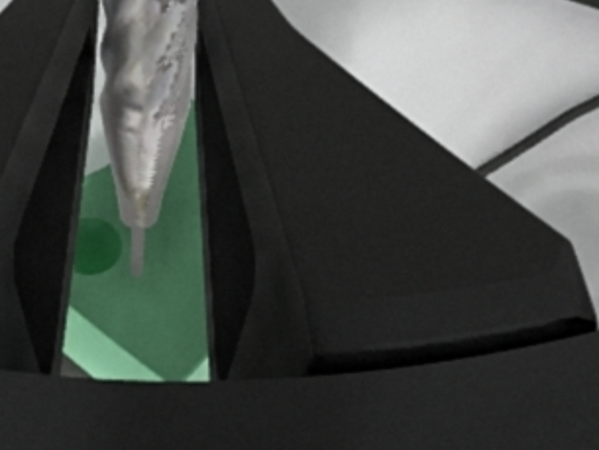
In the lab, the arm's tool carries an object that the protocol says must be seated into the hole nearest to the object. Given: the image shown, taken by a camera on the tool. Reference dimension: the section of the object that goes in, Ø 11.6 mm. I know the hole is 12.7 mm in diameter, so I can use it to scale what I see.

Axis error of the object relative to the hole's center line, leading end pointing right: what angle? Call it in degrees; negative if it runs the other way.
-2

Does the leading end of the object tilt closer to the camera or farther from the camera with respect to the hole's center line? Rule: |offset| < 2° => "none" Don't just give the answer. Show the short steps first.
Leading end at [136, 273]
50 mm back along its center line: [144, 81]
If it were straight, that would be at [137, 151]
The difference has a component of 76.0 px farther from the camera
At about 5.74 px/mm, that's 76.0 / 5.74 = 13.2 mm
Its rear end leans asin(13.2 / 50) = 15° that way, so its leading end points closer to the camera
Final answer: closer

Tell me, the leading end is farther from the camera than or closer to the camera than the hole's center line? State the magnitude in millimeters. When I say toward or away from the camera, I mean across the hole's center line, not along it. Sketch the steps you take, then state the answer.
Leading end at [136, 273], hole at [89, 245]
Gap along the axis ≈ 1.1 mm
Pushed straight in, it lands at [136, 274]
Its miss has a component of 31.1 px closer to the camera
Scale that way ≈ 4.6 px/mm
Offset = 31.1 / 4.6 = 6.8 mm
Final answer: 6.8 mm closer
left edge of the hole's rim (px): [55, 246]
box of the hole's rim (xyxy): [56, 217, 122, 274]
